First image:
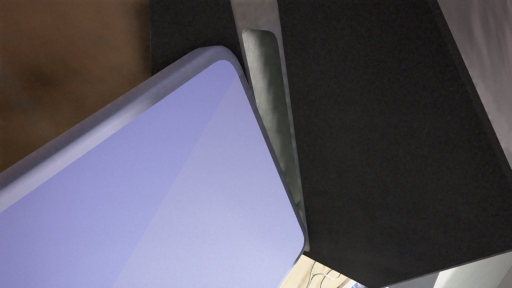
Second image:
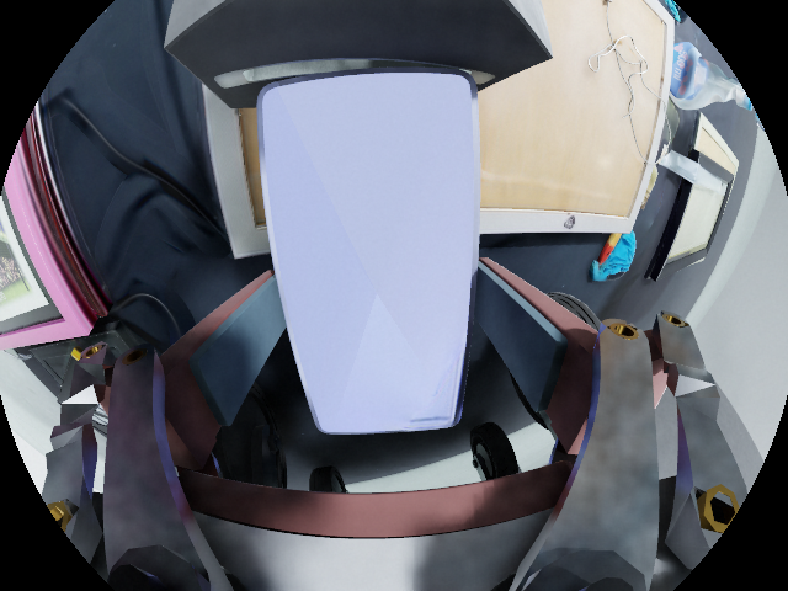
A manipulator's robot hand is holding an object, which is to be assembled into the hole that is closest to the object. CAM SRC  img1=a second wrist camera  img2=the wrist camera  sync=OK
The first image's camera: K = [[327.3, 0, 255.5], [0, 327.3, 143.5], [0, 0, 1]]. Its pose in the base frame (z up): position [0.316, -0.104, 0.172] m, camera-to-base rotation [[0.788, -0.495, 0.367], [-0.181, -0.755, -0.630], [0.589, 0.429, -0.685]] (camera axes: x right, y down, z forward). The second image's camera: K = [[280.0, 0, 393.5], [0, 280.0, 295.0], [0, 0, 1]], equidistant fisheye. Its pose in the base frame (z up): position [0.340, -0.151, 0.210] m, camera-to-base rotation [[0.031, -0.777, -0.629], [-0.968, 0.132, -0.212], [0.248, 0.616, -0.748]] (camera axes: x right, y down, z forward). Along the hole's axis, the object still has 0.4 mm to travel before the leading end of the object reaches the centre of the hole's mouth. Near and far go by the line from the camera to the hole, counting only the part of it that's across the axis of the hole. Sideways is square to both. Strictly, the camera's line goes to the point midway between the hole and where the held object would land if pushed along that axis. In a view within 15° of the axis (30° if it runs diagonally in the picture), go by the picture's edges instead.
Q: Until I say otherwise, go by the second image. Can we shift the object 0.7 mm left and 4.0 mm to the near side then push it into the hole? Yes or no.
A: No. Swing the object's back end 2.0° to the near side, pivoting on its leading end. Turn it 12.1° clockwise, as seen from its back end. Then make that move, and guide it straight in.
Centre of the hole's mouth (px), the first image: (280, 156)
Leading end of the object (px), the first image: (269, 156)
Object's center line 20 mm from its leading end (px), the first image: (223, 205)
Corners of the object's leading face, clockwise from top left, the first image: (211, 47), (235, 44), (311, 237), (290, 230)
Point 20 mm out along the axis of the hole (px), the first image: (237, 207)
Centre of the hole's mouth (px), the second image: (362, 65)
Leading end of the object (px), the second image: (364, 71)
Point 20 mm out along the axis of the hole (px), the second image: (364, 122)
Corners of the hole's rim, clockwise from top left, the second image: (241, 71), (473, 71), (461, 80), (248, 82)
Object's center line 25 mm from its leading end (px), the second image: (367, 141)
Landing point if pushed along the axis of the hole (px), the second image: (364, 70)
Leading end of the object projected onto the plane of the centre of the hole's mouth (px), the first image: (269, 156)

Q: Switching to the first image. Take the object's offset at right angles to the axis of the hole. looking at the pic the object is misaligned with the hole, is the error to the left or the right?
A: to the left
